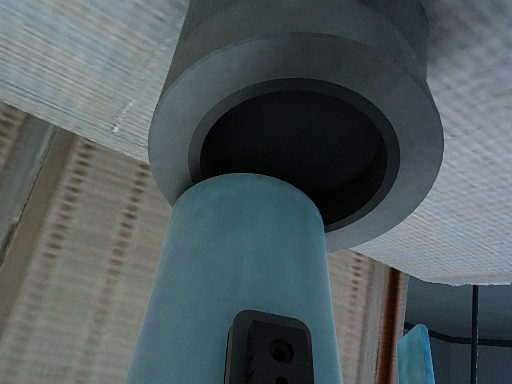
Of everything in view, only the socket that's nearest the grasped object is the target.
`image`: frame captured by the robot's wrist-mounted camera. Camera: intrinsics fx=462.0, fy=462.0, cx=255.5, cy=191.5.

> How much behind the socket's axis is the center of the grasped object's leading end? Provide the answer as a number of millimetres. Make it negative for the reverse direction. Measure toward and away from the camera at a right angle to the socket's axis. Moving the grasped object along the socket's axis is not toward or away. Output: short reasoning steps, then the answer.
Leading end at (246, 225), socket at (292, 170)
Gap along the axis ≈ 2.0 mm
Pushed straight in, it lands at (246, 222)
Its miss has a component of 54.2 px away from the viewer
Scale that way ≈ 1.64 px/mm
Offset = 54.2 / 1.64 = 33.0 mm
Final answer: +33.0

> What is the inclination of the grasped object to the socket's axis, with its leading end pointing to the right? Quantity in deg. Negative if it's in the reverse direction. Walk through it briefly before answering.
Leading end at (246, 225)
30 mm back along its center line: (242, 281)
If it were straight, that would be at (241, 282)
The difference has a component of 1.0 px to the right
At about 2.48 px/mm, that's 1.0 / 2.48 = 0.4 mm
Its rear end leans asin(0.4 / 30) = 1° that way, so its leading end points to the left
Final answer: -1
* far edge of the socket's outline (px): (286, 230)
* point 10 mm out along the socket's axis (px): (292, 187)
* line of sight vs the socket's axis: 42°
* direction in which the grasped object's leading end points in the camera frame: [0.04, -0.70, 0.72]
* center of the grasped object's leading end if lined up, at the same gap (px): (292, 173)
